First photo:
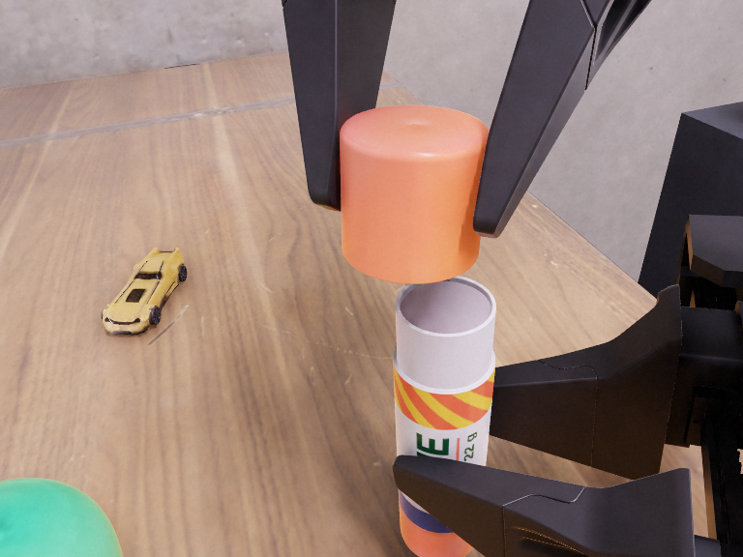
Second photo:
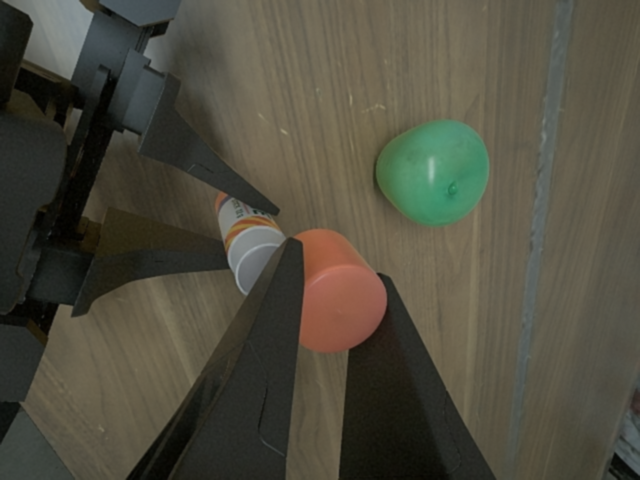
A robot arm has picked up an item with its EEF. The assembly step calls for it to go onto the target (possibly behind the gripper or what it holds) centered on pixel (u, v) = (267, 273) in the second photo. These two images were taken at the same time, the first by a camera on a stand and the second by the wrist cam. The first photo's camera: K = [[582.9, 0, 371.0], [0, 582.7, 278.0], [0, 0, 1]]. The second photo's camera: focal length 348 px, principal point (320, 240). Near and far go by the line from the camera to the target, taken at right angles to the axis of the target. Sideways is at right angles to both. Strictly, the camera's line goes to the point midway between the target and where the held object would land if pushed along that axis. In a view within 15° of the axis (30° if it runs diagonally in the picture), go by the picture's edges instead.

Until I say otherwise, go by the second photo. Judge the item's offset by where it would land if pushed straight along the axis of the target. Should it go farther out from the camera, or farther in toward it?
Farther out from the camera, 7.0 mm.
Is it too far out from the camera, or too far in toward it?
Too far in toward the camera, 7.0 mm.
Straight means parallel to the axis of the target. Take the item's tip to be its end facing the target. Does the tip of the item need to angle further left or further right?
Further left
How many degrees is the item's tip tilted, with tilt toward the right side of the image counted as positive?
3.6°
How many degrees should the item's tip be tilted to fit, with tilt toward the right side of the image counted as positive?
-3.6°
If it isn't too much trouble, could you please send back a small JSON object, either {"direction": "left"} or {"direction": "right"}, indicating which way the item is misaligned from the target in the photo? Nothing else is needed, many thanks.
{"direction": "right"}
